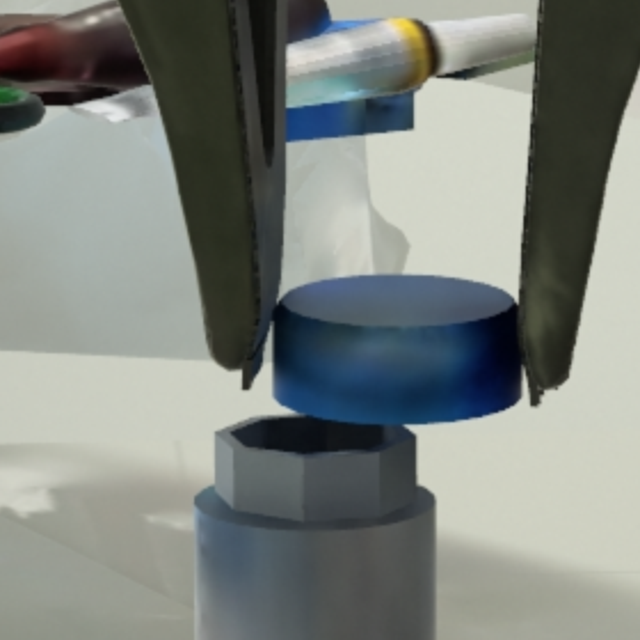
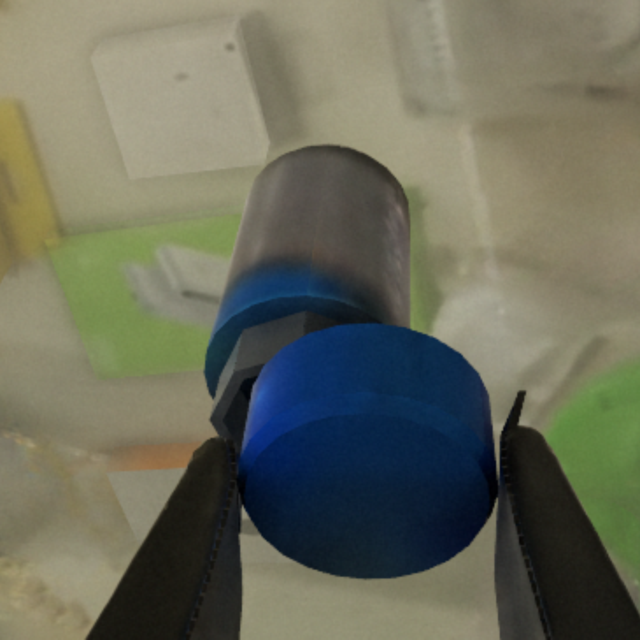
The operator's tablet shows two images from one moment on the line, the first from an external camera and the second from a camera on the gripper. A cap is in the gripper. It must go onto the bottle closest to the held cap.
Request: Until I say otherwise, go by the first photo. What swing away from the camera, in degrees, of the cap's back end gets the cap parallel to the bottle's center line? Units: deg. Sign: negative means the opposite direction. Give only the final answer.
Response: 1
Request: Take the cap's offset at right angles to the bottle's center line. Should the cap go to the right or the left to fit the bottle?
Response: It should go to the left.
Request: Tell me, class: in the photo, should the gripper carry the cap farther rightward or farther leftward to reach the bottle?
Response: It should carry it farther leftward.
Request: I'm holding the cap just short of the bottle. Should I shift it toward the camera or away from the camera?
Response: I should shift it toward the camera.
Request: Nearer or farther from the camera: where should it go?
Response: nearer
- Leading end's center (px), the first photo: (397, 392)
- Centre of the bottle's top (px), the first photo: (314, 432)
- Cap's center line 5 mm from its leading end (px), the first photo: (397, 345)
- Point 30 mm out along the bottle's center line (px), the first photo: (314, 143)
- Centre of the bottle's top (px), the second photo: (300, 424)
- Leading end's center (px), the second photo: (370, 413)
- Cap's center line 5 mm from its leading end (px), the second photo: (368, 455)
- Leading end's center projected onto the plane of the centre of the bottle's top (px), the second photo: (371, 390)
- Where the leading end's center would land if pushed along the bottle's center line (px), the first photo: (397, 422)
